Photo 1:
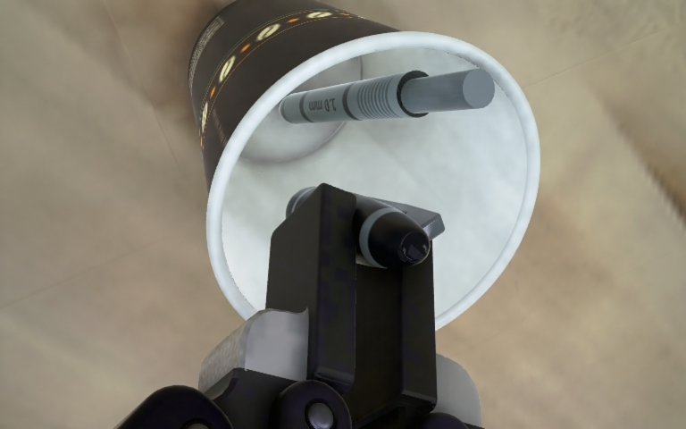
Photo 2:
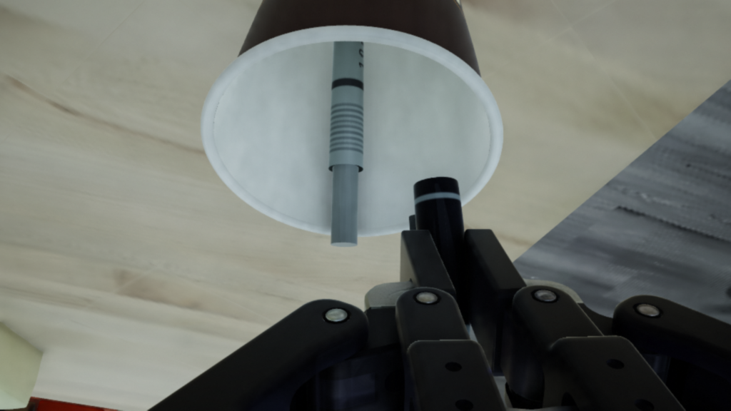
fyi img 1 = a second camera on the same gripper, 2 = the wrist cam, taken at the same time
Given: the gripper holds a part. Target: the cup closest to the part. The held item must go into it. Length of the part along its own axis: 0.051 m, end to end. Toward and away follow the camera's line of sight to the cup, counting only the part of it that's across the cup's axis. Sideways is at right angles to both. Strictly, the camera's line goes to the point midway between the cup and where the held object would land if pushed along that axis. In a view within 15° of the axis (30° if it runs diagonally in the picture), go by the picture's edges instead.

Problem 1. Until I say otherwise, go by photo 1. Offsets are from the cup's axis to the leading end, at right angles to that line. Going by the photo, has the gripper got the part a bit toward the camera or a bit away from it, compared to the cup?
A bit toward the camera, 19 mm.
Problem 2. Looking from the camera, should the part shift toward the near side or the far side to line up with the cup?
Far side
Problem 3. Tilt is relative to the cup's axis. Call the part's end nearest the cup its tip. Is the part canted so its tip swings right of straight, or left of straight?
Left
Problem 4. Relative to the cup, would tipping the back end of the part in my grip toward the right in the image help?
No
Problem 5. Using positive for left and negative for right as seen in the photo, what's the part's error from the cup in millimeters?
+14 mm
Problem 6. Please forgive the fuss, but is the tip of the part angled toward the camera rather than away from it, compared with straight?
No
